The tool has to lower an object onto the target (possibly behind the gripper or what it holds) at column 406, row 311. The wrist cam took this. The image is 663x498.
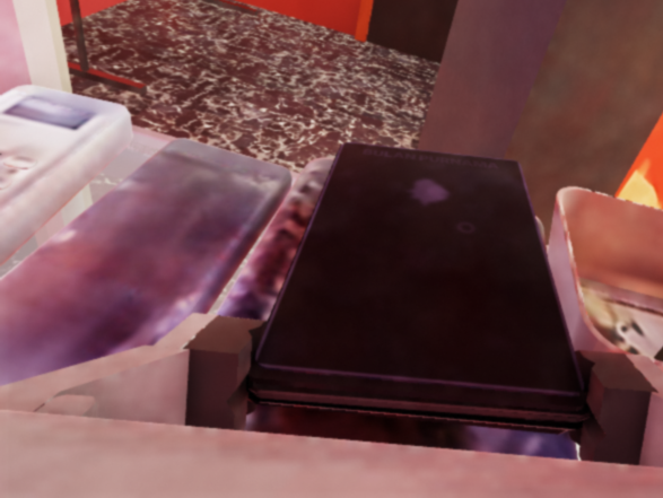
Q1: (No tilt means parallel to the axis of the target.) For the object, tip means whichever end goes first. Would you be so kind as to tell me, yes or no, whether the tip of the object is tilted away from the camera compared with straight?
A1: No

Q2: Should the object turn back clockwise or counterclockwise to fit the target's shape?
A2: clockwise

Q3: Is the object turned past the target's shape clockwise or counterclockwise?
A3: counterclockwise

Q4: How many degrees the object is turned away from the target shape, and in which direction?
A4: 4° counterclockwise

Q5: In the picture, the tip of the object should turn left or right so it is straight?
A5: left
